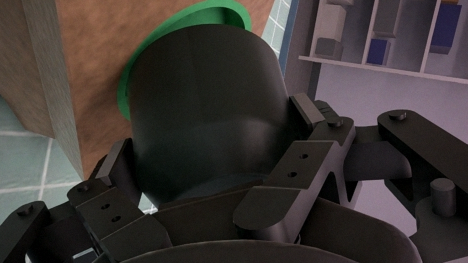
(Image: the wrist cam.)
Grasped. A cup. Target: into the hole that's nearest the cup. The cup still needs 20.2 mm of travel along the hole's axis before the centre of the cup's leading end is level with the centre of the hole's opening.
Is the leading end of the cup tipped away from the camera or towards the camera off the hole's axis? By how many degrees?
away, 22 degrees

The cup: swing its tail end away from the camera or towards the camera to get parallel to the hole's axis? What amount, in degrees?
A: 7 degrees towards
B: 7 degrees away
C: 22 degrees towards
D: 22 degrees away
D

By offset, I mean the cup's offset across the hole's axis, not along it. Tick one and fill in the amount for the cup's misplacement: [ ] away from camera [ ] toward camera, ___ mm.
Toward camera, 9.3 mm

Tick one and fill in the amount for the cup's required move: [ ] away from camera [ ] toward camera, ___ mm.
Away from camera, 9.3 mm

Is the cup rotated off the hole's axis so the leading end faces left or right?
right

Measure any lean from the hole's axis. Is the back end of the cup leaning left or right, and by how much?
Left, 22°

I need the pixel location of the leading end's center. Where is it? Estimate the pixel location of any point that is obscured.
(205, 87)

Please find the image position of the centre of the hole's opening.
(189, 68)

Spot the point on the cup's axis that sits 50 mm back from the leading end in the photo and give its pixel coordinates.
(221, 171)

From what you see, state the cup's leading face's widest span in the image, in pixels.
154 px

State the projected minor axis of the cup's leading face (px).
110 px

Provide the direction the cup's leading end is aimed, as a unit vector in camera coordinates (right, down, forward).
[-0.18, -0.77, 0.61]

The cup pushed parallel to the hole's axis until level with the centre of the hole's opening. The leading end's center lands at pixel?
(182, 61)

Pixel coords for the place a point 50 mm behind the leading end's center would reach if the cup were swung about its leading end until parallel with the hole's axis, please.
(270, 161)
